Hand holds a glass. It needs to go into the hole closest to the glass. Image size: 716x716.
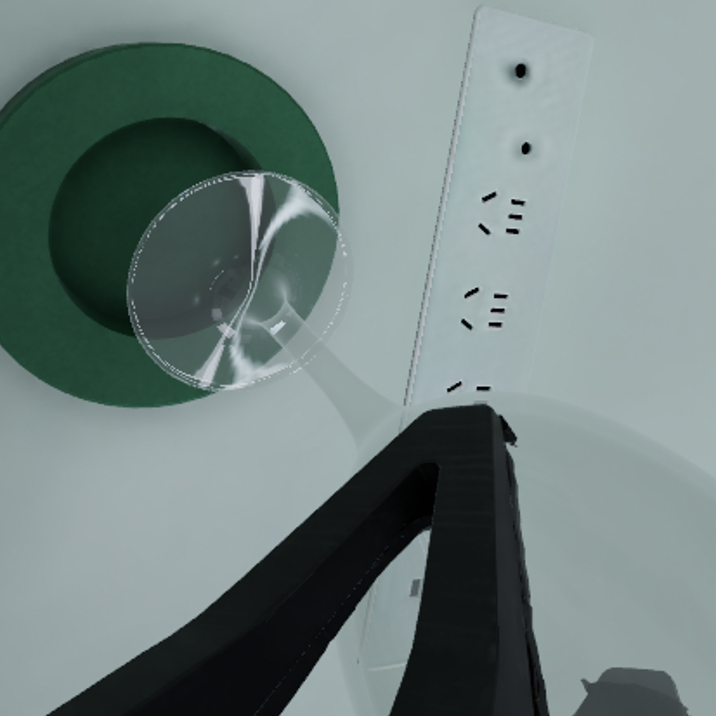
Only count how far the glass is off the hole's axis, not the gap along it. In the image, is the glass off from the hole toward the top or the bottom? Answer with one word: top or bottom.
bottom

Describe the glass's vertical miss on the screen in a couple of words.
Too far down

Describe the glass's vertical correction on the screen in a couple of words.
Move it up

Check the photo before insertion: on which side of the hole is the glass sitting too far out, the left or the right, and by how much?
The right, 14 mm

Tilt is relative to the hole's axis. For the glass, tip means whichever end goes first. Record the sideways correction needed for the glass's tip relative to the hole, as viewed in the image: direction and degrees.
Left, 2°

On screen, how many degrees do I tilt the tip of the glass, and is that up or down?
3°, down

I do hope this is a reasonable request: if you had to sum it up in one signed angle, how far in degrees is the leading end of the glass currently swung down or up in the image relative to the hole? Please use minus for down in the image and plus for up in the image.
+3°
